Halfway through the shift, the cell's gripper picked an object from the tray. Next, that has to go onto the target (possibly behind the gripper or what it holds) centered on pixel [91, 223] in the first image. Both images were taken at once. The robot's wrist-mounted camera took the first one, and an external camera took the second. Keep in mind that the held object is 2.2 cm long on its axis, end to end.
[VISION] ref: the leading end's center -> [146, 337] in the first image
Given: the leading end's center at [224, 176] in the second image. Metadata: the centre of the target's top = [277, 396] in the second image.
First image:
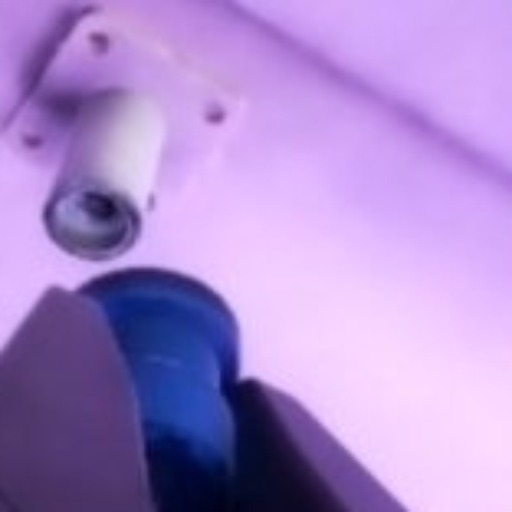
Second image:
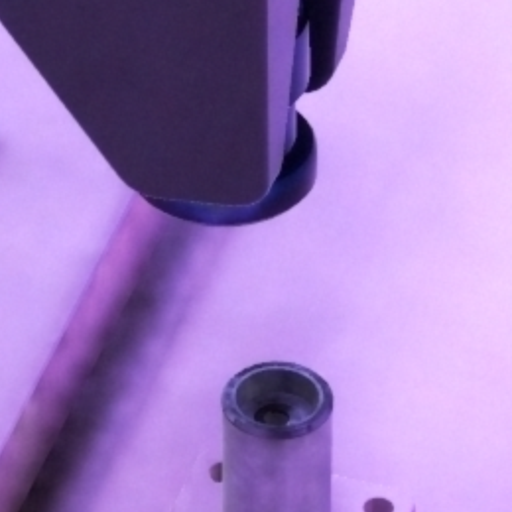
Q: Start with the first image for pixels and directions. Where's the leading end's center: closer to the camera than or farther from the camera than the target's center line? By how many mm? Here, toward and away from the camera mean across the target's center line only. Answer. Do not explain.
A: closer, 3.9 mm
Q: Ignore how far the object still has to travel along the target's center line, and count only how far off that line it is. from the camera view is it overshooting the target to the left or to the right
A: to the right
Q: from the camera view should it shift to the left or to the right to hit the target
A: to the left
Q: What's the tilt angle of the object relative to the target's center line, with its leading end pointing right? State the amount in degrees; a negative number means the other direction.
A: -5.5
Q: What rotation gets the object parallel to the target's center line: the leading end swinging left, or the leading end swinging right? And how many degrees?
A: right, 5.5°
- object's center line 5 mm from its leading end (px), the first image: [142, 386]
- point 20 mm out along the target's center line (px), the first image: [40, 392]
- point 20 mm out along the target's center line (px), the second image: [279, 192]
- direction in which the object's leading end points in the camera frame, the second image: [0.03, 0.84, 0.55]
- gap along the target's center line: 16.1 mm
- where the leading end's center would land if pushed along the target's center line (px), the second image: [224, 339]
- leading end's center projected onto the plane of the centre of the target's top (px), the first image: [175, 205]
